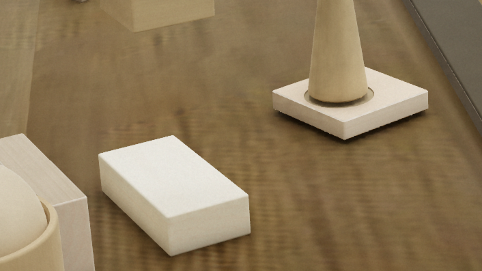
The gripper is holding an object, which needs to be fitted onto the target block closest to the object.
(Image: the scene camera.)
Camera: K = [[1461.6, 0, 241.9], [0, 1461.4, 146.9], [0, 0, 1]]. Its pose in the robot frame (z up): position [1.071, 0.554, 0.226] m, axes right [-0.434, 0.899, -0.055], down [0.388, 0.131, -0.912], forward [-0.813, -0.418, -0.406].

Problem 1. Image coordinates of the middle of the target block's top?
(170, 173)
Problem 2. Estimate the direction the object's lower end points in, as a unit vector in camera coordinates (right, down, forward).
[0.04, 0.91, 0.42]
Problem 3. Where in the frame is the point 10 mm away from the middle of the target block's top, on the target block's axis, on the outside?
(168, 146)
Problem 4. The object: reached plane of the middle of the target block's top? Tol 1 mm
no
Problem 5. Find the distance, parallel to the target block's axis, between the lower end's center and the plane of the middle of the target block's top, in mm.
62 mm
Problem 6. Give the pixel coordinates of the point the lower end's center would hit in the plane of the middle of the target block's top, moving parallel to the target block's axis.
(171, 188)
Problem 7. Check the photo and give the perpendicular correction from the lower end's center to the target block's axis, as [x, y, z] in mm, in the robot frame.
[-10.9, -6.4, 0.0]
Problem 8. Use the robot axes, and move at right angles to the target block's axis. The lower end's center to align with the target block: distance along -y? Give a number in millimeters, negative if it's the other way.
6
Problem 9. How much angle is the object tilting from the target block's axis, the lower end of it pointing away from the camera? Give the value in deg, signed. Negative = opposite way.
0.9
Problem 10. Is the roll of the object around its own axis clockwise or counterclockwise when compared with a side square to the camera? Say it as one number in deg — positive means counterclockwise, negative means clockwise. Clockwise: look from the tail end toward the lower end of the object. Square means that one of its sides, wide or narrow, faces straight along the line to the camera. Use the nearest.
22.5
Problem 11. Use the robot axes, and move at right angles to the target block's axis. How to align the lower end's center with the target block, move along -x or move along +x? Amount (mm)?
11 mm -x
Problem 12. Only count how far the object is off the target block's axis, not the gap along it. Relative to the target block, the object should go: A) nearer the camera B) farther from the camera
B
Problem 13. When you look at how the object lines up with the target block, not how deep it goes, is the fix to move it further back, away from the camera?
Yes
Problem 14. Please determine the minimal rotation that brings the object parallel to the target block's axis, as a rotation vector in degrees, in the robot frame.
[1, 0, 0]
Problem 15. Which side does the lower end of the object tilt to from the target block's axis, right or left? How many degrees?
0.8 deg left
